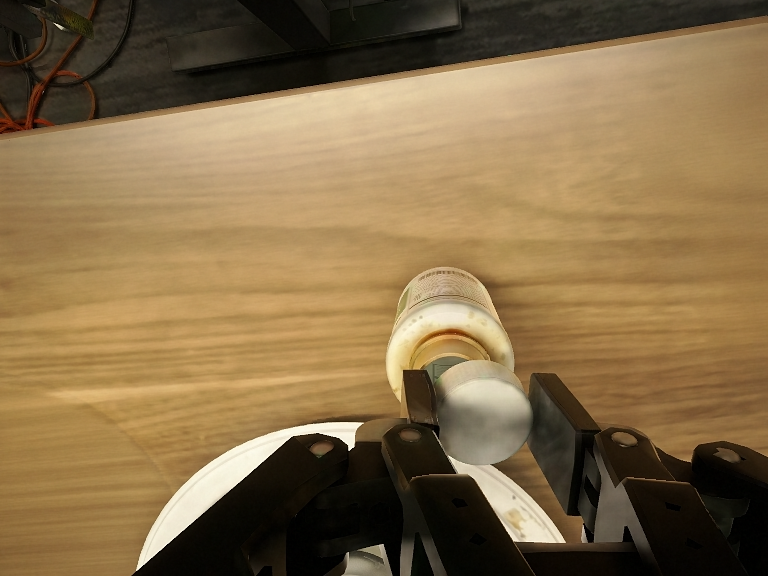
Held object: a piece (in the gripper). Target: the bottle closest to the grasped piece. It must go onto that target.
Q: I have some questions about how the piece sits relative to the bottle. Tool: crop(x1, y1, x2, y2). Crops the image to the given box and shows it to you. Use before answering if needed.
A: crop(340, 270, 580, 510)
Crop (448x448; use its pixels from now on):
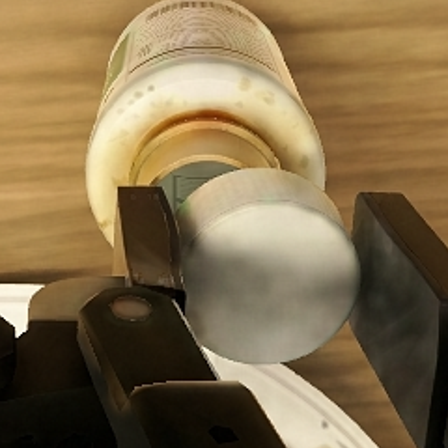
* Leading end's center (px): (253, 249)
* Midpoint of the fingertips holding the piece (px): (252, 245)
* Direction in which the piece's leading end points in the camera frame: [-0.04, -0.30, 0.95]
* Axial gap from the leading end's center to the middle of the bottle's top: 0.006 m
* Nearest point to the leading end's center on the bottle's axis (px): (209, 236)
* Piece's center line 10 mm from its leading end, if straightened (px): (258, 276)
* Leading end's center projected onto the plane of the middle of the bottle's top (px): (250, 234)
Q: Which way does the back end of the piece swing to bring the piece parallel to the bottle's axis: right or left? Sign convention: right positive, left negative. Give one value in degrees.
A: -6.1
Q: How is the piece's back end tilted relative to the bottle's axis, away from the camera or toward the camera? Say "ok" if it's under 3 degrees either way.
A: Away
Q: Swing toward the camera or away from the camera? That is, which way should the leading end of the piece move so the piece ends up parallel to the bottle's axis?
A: Away
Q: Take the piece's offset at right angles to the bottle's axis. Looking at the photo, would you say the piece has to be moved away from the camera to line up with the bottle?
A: No
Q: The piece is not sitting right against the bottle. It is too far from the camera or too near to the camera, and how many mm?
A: Too far from the camera, by 3 mm.
